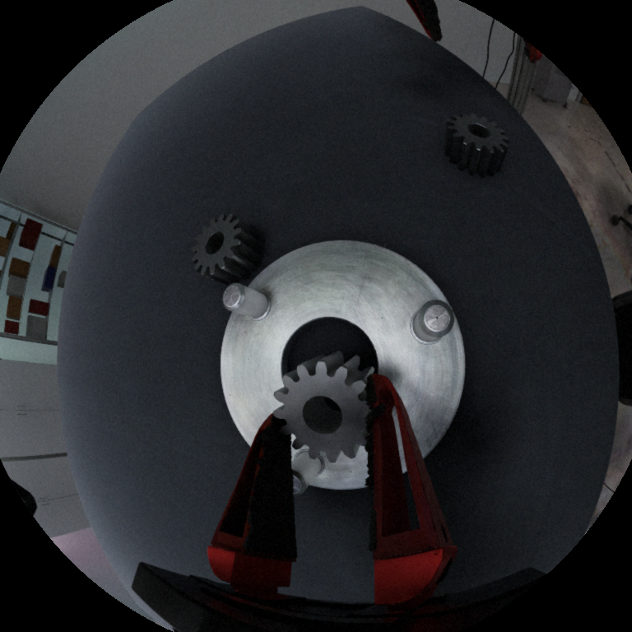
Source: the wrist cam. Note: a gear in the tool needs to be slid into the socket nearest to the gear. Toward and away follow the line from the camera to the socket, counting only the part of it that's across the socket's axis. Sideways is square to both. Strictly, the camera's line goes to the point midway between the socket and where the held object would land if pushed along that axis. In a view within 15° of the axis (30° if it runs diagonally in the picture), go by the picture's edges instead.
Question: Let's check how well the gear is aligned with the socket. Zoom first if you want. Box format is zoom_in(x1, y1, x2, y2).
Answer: zoom_in(190, 300, 450, 560)
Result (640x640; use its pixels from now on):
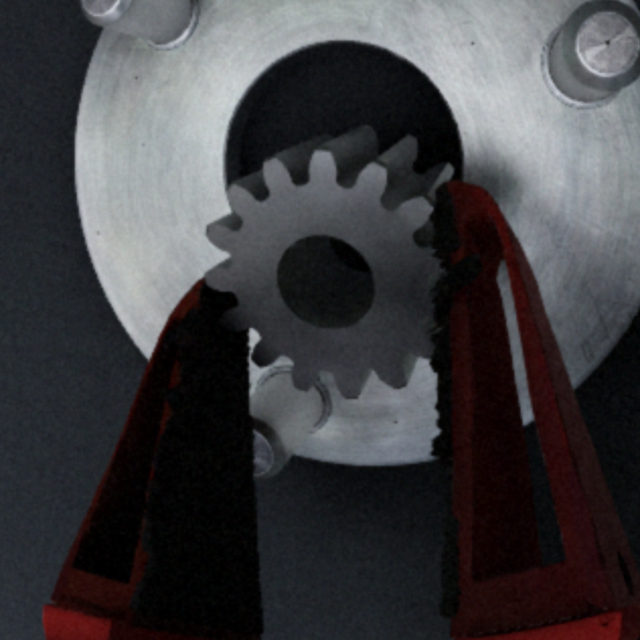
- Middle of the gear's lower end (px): (367, 235)
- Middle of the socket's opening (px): (336, 165)
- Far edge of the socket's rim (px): (231, 207)
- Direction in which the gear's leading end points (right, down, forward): [0.35, 0.02, 0.94]
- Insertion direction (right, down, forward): [0.32, 0.16, 0.93]
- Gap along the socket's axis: 6 mm
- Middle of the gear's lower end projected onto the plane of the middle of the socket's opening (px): (374, 230)
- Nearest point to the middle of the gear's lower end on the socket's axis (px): (327, 167)
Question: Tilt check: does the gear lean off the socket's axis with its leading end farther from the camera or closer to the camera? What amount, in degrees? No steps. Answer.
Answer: Closer, 5°
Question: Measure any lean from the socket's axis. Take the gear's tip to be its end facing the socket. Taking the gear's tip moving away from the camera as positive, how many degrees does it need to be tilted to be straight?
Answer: 5°
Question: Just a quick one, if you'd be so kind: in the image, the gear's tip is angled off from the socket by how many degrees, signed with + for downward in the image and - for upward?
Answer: -7°
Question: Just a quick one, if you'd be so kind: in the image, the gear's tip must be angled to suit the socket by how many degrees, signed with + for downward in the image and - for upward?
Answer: +7°
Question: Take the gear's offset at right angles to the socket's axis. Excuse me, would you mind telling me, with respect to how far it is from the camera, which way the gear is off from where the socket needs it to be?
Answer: Too near the camera
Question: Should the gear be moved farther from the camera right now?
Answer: Yes
